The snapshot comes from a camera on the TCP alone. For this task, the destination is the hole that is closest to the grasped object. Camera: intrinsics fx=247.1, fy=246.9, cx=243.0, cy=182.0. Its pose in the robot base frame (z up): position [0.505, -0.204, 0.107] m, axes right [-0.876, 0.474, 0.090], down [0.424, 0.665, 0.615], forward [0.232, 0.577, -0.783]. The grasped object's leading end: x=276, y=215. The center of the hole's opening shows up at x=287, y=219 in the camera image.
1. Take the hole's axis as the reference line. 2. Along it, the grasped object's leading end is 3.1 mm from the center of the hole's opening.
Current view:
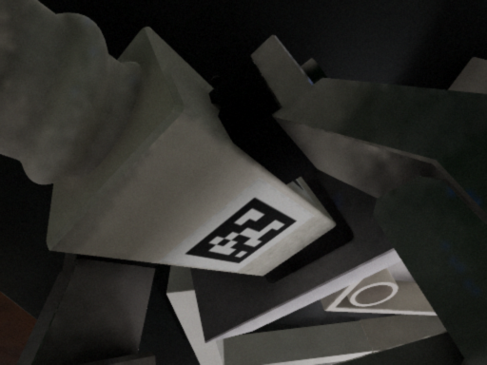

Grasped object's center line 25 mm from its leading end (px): x=235, y=193
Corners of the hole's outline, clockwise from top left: x=239, y=206, x=304, y=157, x=356, y=238, x=268, y=285
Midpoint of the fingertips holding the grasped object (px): x=183, y=148
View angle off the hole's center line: 29.6 degrees
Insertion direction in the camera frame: [0.60, 0.30, 0.74]
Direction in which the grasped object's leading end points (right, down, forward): [0.57, 0.34, 0.75]
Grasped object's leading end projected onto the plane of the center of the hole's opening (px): x=281, y=217
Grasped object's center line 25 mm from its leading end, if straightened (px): x=231, y=197

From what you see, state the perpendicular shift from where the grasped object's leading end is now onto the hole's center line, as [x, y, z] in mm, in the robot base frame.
[-2.0, 0.2, 1.9]

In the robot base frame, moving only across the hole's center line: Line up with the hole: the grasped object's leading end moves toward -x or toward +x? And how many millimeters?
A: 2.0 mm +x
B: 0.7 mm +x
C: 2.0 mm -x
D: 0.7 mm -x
C

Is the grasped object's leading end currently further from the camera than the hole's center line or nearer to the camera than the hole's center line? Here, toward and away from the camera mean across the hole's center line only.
Further

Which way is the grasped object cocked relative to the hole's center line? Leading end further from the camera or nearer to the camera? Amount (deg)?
Further, 1.1 degrees

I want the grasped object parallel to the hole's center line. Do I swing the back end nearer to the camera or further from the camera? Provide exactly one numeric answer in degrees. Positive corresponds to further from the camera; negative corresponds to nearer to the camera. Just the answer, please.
1.1

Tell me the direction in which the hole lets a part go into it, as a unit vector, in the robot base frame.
[-0.23, 0.91, -0.34]

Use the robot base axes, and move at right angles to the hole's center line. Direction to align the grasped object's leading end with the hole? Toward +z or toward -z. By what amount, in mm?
+z, 1.9 mm

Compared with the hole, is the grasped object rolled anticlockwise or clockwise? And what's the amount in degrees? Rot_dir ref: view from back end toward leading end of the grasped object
Anticlockwise, 5.3 degrees

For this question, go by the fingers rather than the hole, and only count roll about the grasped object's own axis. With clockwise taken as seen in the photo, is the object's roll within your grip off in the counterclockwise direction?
Yes

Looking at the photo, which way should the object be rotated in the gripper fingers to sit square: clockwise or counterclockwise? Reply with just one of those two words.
clockwise

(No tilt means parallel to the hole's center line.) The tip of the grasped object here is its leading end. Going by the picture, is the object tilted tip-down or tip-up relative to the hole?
tip-down

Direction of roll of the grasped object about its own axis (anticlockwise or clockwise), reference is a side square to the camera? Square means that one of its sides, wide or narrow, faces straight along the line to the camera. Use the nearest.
Clockwise
